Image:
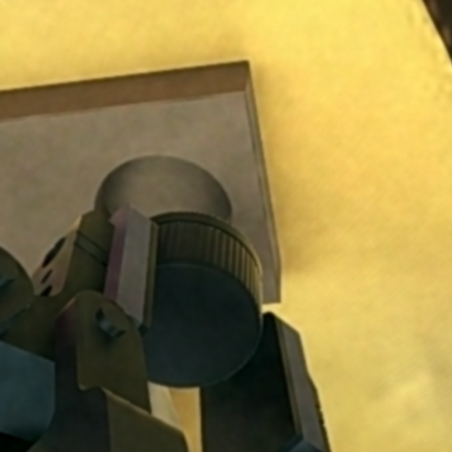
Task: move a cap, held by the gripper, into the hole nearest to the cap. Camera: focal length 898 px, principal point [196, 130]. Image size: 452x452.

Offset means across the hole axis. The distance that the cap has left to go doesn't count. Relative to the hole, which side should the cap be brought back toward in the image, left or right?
Left
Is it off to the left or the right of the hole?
right
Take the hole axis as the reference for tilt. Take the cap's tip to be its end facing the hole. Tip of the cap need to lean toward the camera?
Yes
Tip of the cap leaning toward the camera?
No
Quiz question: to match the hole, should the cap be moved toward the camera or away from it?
Away from it
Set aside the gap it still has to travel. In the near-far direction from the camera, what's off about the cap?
It's too near the camera.
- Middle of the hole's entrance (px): [163, 215]
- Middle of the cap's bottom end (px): [185, 274]
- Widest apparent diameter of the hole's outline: 139 px
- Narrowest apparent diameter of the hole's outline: 114 px
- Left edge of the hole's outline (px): [94, 202]
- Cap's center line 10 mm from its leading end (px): [182, 305]
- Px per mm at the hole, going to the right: 4.3
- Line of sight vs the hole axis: 35°
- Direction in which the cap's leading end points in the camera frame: [0.05, -0.44, 0.90]
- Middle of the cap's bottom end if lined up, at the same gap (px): [145, 294]
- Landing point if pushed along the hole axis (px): [198, 196]
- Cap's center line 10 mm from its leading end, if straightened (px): [180, 307]
